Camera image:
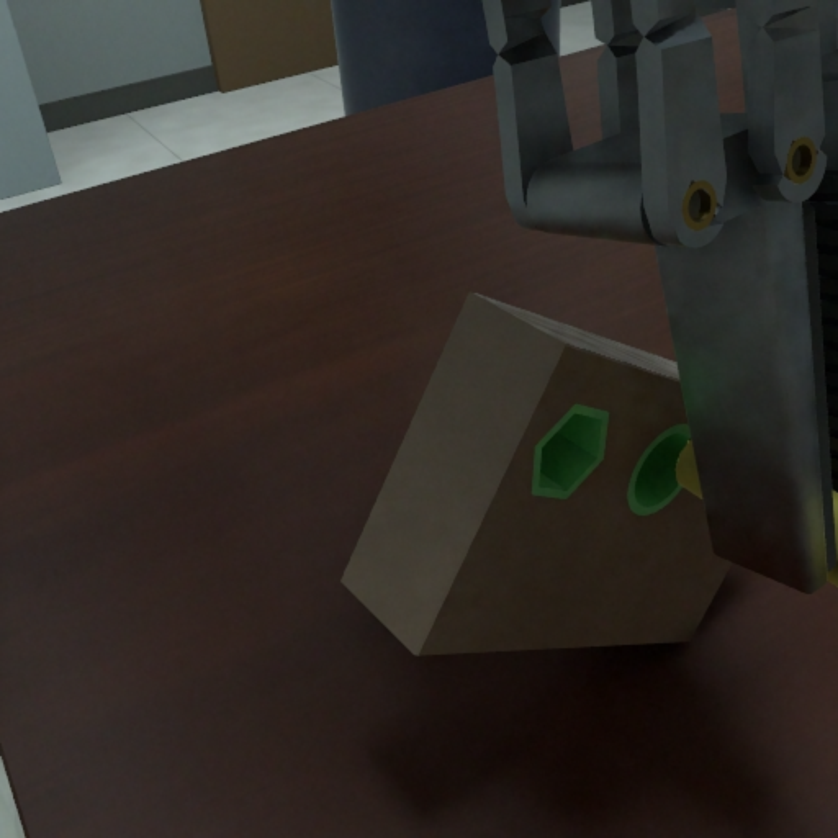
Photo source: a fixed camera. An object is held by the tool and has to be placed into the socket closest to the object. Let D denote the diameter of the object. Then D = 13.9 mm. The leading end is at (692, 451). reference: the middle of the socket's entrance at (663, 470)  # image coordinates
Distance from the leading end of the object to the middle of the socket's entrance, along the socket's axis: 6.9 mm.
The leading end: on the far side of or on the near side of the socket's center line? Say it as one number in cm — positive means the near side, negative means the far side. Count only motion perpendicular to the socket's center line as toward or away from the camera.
0.7
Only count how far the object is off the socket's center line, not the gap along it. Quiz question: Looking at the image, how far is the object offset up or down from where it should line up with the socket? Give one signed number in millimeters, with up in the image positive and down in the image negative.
+6 mm
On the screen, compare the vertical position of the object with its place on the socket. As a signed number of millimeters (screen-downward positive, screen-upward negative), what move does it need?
+6 mm
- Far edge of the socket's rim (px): (681, 480)
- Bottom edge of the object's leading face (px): (674, 478)
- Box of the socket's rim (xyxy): [634, 432, 692, 507]
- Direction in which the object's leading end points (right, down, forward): [-0.58, -0.45, 0.68]
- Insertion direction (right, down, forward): [-0.60, -0.44, 0.67]
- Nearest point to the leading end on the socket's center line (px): (689, 486)
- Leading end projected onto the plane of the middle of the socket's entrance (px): (666, 435)
